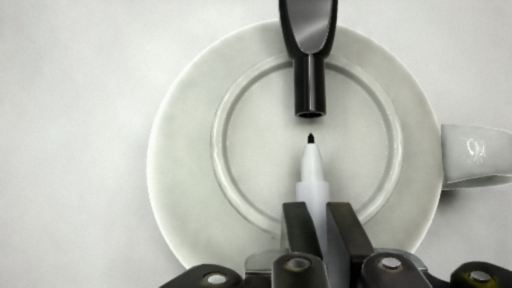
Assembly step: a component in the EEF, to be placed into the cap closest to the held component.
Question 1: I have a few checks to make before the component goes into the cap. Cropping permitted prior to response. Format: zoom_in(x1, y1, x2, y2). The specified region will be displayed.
zoom_in(230, 90, 380, 240)
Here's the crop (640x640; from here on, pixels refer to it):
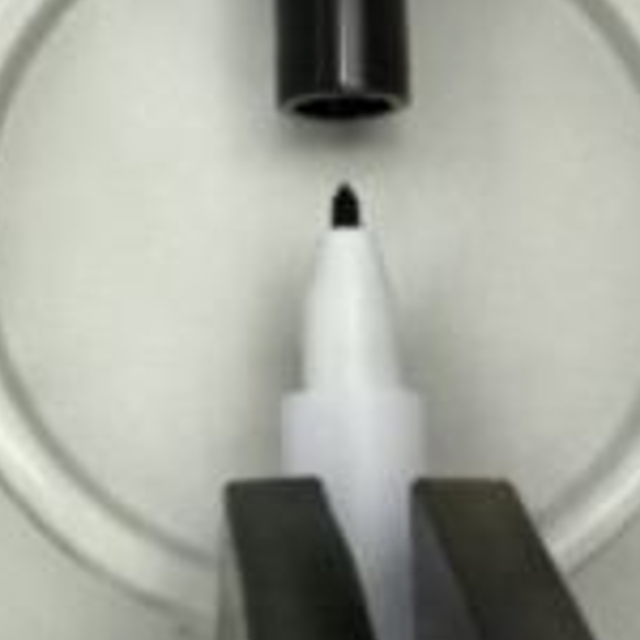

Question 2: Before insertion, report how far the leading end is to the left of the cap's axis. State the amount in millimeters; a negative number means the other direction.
0.1

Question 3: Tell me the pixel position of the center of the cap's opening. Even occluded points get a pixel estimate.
x=343, y=107

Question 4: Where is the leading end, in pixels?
x=344, y=180

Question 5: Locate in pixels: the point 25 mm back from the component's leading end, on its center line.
x=355, y=522

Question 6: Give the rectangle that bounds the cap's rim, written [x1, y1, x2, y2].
[292, 95, 393, 118]

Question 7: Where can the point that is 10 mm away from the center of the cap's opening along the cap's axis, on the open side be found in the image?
x=346, y=239

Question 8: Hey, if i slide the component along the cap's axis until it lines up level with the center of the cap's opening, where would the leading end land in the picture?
x=342, y=101

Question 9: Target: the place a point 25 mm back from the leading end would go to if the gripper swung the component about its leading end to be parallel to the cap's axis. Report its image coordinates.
x=353, y=523
